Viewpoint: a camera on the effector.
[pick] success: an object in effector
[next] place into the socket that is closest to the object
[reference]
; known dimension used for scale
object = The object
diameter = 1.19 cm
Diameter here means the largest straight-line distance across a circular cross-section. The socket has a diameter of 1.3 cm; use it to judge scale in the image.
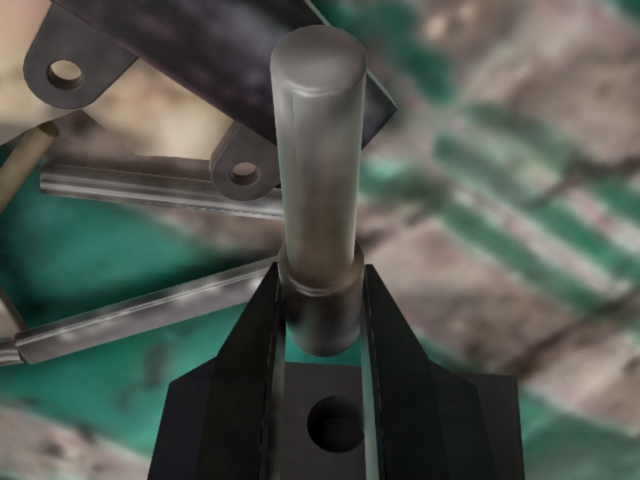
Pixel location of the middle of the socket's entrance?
(337, 423)
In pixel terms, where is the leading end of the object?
(324, 325)
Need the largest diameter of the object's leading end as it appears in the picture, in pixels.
74 px
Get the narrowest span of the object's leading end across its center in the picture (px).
66 px
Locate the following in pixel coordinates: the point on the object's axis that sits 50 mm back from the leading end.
(313, 132)
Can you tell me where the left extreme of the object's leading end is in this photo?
(287, 326)
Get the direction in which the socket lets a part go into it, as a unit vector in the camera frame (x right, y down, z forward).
[0.02, 0.59, 0.80]
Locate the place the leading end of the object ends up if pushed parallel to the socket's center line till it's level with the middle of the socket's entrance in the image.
(328, 434)
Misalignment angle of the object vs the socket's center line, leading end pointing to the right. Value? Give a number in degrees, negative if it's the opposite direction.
0
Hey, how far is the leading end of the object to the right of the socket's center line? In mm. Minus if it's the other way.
-2.0
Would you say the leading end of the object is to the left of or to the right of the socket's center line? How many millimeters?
left, 2.0 mm
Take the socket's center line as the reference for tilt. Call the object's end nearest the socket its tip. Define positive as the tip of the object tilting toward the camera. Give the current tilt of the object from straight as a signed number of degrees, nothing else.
-6
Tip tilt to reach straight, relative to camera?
6° toward the camera.
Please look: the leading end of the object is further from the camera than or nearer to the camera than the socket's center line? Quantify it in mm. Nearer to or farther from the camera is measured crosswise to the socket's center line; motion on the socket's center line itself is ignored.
nearer, 2.4 mm
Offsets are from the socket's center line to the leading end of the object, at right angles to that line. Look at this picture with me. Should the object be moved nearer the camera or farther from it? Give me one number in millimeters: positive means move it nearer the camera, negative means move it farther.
-2.4 mm
